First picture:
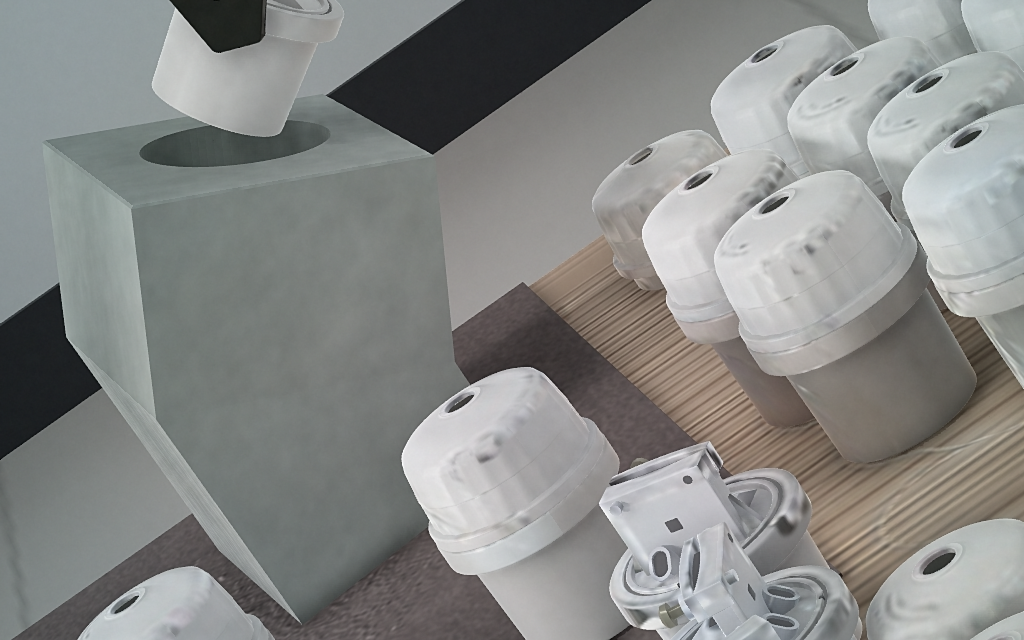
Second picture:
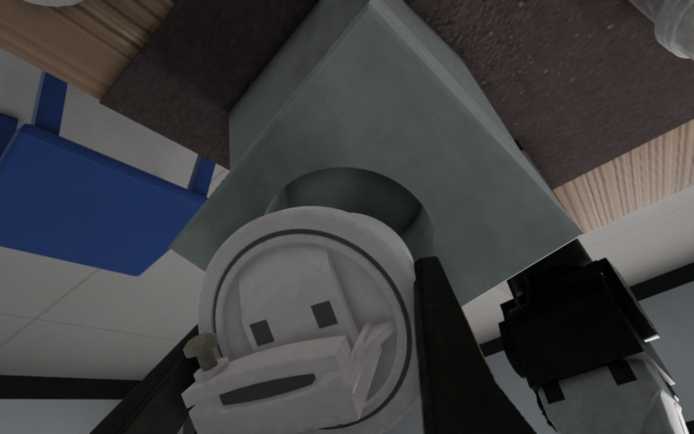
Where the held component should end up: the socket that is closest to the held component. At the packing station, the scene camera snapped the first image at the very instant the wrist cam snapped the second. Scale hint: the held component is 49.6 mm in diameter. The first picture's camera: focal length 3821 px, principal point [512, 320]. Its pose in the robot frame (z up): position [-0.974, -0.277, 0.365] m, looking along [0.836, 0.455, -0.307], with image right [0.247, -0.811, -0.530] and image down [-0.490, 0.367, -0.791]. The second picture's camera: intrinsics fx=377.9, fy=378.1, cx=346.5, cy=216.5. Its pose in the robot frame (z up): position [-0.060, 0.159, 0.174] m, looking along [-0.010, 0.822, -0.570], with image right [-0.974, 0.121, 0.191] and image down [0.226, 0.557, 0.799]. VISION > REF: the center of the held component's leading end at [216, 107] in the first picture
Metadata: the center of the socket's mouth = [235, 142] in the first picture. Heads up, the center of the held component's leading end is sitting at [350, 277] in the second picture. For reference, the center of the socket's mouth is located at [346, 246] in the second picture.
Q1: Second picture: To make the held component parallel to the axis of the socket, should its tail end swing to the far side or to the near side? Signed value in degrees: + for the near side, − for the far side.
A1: -23.2
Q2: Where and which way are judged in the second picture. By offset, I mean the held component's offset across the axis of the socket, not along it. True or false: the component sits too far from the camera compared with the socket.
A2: True
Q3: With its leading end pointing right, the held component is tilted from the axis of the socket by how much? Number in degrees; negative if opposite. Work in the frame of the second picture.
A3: 11.6
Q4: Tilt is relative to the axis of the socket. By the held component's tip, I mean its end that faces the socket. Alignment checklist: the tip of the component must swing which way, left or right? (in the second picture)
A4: left
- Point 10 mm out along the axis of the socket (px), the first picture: [231, 108]
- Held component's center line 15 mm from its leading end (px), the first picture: [234, 59]
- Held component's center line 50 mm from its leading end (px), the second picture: [281, 361]
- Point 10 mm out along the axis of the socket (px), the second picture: [343, 266]
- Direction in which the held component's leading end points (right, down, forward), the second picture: [0.24, -0.13, 0.96]
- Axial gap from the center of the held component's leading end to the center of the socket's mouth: 10.9 mm
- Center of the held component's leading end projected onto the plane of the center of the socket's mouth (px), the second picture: [352, 255]
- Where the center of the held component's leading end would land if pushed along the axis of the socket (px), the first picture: [220, 144]
